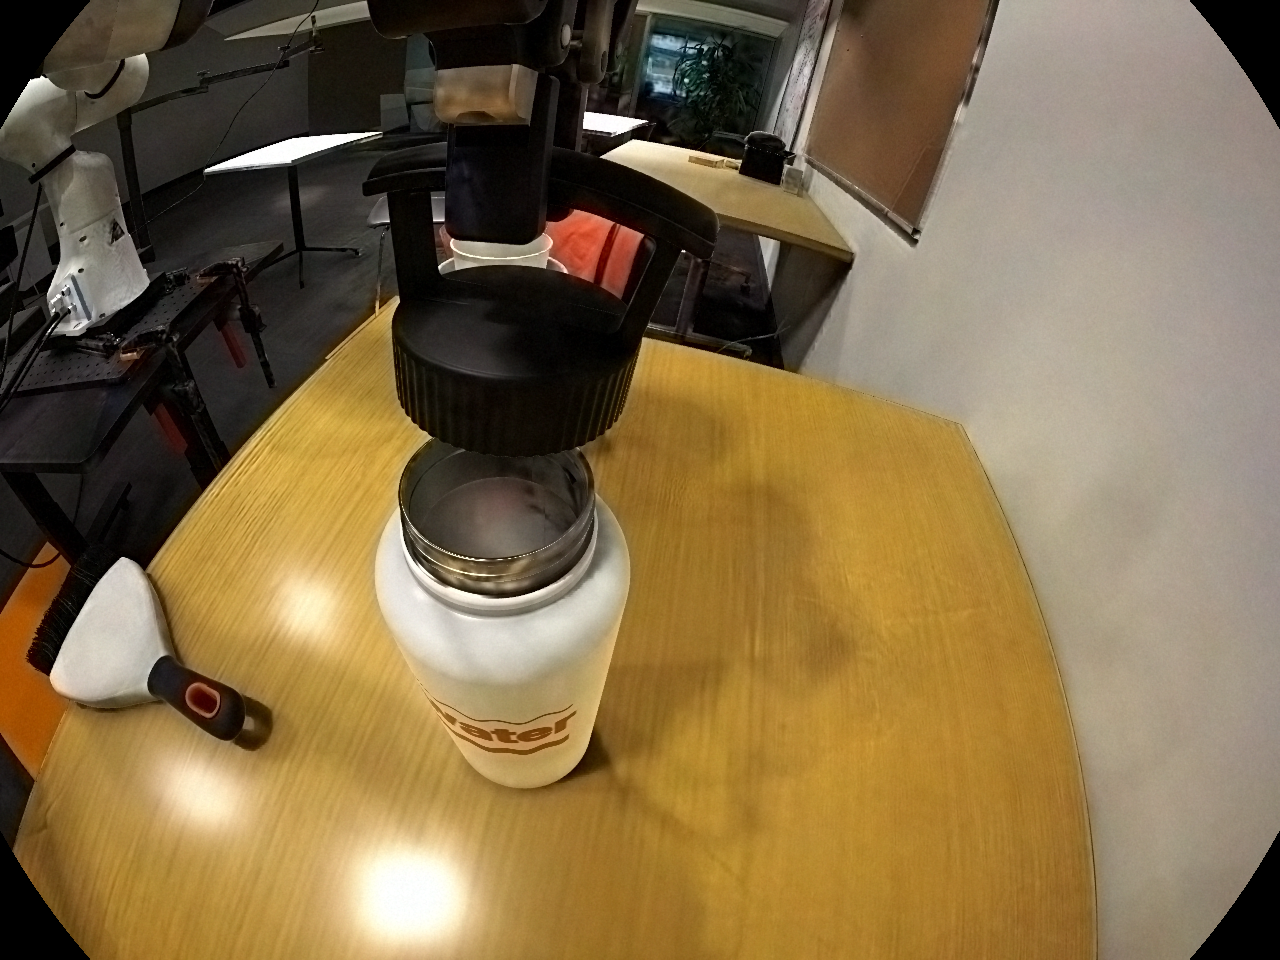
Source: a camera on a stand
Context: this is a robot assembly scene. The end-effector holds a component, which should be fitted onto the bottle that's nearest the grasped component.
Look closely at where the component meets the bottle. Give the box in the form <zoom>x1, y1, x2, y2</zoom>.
<zoom>310, 180, 760, 630</zoom>
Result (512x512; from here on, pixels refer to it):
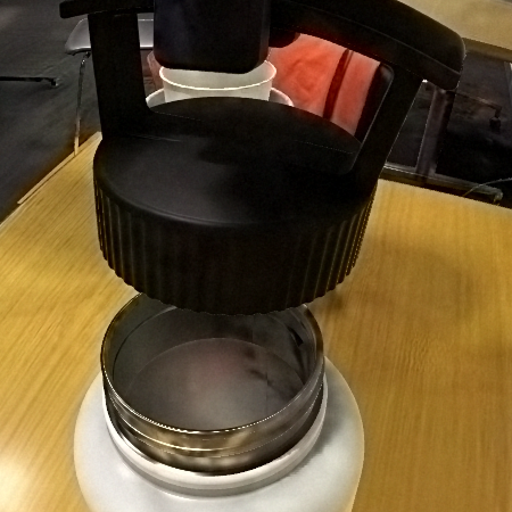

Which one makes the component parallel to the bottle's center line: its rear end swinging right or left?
left

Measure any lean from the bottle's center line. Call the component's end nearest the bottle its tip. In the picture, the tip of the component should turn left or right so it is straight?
right

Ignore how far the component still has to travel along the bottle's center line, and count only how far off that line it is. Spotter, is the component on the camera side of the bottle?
No

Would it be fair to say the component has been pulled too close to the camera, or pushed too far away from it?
pushed

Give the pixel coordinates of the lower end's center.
[230, 227]

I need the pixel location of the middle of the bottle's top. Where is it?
[210, 341]

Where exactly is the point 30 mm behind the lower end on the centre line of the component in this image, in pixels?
[240, 121]

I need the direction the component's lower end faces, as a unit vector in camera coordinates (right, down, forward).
[-0.22, 0.69, 0.68]
